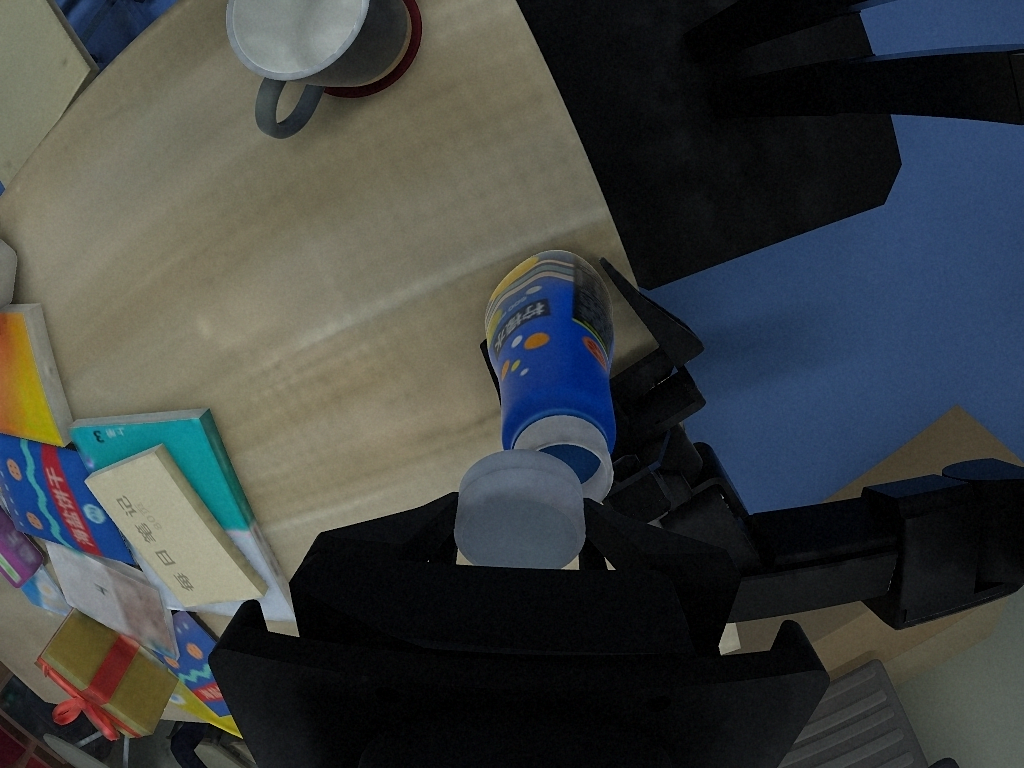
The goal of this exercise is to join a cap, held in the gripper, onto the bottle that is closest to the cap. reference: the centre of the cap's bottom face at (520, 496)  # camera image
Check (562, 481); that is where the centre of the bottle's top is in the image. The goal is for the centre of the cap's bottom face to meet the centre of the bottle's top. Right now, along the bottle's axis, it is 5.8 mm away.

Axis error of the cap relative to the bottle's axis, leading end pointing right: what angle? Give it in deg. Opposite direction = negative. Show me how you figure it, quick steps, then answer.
Leading end at (520, 496)
20 mm back along its center line: (519, 540)
If it were straight, that would be at (519, 536)
The difference has a component of 0.2 px right
At about 3.3 px/mm, that's 0.2 / 3.3 = 0.1 mm
Its tail end leans asin(0.1 / 20) = 0° that way
So: 0

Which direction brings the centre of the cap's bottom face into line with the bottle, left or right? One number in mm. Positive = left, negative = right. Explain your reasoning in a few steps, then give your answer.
Leading end at (520, 496), bottle at (562, 481)
Gap along the axis ≈ 5.8 mm
Pushed straight on, it lands at (520, 485)
Its miss has a component of 41.7 px left
Scale that way ≈ 2.94 px/mm
Offset = 41.7 / 2.94 = 14.2 mm
So: -14.2

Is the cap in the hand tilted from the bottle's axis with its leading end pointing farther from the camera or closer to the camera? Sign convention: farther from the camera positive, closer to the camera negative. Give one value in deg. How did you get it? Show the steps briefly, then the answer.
If it were straight, the cap would be seen about 39° from end-on
It's seen about 43° from end-on
Its tail end leans 43 - 39 = 4° farther from the camera, so its leading end points closer to the camera
So: -4

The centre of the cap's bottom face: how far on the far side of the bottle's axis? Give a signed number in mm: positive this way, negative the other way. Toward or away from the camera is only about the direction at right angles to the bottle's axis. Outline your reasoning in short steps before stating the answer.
Leading end at (520, 496), bottle at (562, 481)
Gap along the axis ≈ 5.8 mm
Pushed straight on, it lands at (520, 485)
Its miss has a component of 3.1 px farther from the camera
Scale that way ≈ 2.33 px/mm
Offset = 3.1 / 2.33 = 1.3 mm
So: 1.3
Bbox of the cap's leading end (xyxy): [459, 447, 582, 537]
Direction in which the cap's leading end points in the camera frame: [0.03, -0.51, 0.86]
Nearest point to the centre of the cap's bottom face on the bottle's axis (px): (563, 491)
